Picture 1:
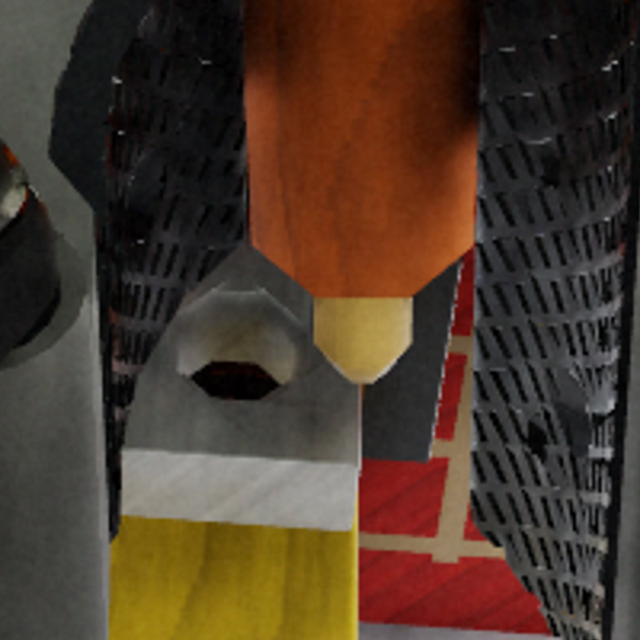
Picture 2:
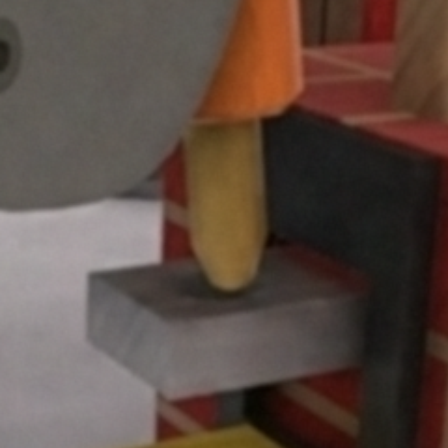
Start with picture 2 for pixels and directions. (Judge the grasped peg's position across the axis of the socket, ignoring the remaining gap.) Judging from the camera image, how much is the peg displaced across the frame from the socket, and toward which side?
1.6 mm toward the right

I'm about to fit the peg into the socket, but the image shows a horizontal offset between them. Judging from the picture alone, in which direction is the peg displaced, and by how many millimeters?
Right, 1.6 mm.

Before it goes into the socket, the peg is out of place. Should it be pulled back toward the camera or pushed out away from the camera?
Pushed out

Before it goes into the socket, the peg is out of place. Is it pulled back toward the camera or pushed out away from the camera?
Pulled back

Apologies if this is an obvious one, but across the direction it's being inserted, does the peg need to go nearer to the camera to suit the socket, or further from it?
further

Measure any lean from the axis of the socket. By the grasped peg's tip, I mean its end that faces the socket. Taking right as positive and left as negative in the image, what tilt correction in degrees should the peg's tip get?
-7°

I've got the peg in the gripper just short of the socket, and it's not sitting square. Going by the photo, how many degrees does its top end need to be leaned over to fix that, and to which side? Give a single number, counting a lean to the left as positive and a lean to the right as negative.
-7°

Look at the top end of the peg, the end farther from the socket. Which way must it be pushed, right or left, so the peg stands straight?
Right

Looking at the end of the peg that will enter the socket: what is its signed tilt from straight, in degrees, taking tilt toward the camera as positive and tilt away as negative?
2°
